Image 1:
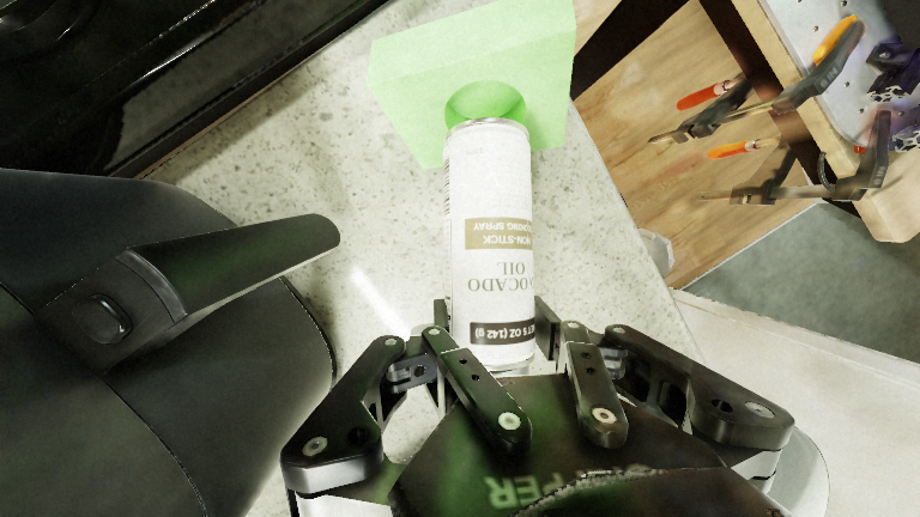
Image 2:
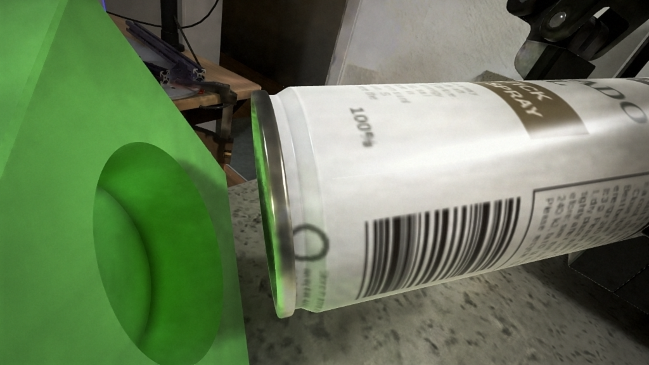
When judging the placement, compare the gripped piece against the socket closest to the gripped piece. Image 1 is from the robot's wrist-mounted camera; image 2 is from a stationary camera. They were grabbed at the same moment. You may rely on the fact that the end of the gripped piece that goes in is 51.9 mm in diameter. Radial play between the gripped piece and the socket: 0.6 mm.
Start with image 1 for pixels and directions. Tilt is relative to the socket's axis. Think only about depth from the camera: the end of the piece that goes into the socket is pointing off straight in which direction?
Toward the camera
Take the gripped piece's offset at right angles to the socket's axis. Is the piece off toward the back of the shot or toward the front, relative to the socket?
Toward the front
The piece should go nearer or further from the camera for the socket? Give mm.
Further, 6 mm.
